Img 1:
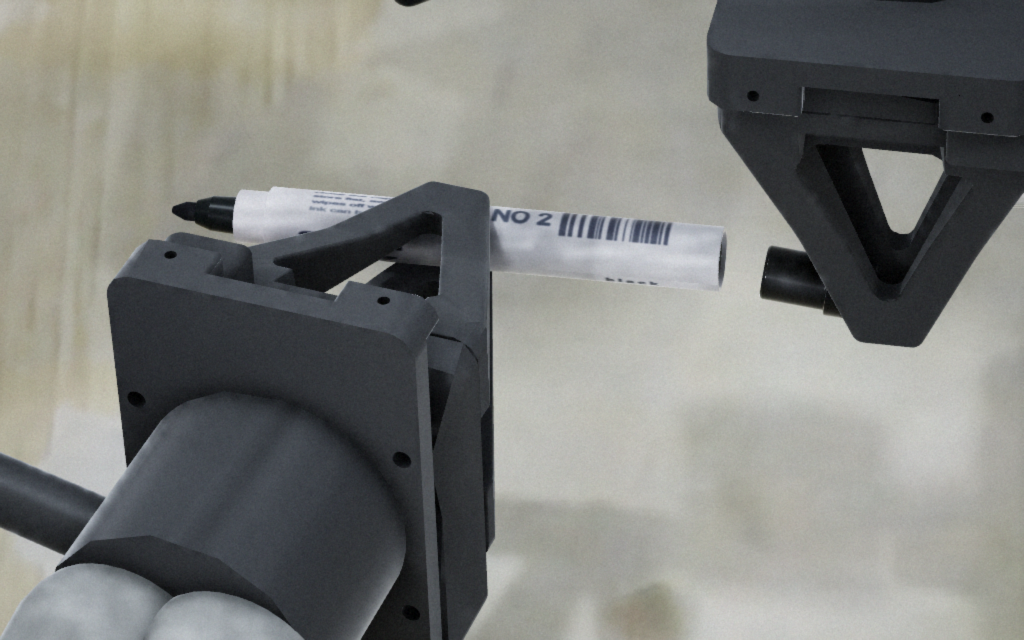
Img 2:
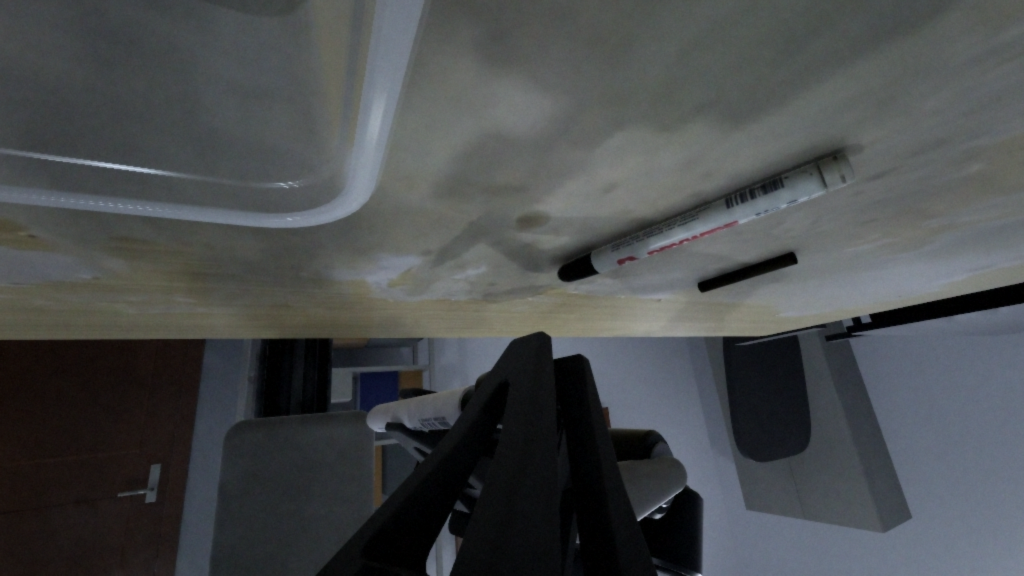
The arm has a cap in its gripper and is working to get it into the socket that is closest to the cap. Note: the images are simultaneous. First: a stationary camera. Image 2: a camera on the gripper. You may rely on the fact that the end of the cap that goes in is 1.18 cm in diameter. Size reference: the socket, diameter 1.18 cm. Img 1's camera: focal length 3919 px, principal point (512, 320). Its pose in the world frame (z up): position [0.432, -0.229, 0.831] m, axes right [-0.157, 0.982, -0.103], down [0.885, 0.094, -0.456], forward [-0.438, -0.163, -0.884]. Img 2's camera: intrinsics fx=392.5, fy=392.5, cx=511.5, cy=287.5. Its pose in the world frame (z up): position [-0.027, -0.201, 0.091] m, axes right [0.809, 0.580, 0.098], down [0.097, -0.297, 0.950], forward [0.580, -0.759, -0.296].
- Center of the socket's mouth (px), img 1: (722, 259)
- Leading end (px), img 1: (763, 271)
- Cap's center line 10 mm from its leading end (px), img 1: (809, 279)
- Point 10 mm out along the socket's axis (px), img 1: (768, 263)
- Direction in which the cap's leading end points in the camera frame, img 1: [-0.98, -0.18, 0.09]
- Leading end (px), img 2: (488, 390)
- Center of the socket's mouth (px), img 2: (476, 405)
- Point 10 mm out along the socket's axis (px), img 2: (492, 403)
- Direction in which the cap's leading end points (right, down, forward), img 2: [-0.61, 0.39, 0.70]
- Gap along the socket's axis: 9 mm
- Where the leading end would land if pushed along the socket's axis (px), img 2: (475, 393)
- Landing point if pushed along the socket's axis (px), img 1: (723, 267)
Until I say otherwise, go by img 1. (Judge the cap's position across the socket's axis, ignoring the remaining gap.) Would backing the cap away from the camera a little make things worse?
Yes
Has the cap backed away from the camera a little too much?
Yes
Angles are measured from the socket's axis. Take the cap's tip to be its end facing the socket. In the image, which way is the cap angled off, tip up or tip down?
Tip up
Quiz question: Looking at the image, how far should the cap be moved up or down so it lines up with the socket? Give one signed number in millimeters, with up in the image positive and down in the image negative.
+2 mm
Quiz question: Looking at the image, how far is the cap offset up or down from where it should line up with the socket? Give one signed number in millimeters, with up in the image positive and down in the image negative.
-2 mm
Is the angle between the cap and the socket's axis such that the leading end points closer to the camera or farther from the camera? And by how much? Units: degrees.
Closer, 4°
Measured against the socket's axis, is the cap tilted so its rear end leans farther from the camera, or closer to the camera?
Farther
